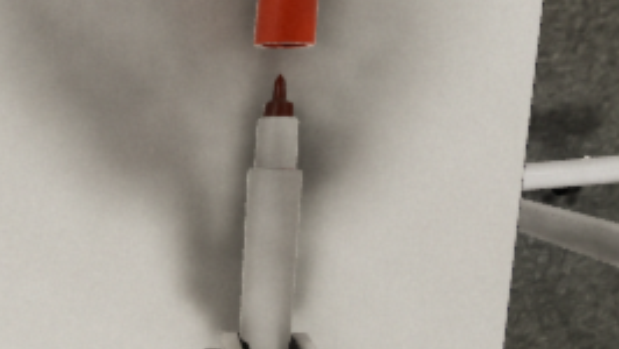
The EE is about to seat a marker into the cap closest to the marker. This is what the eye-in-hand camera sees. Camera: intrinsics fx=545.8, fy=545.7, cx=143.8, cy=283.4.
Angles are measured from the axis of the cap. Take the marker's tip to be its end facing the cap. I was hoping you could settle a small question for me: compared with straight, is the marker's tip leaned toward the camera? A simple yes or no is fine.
No
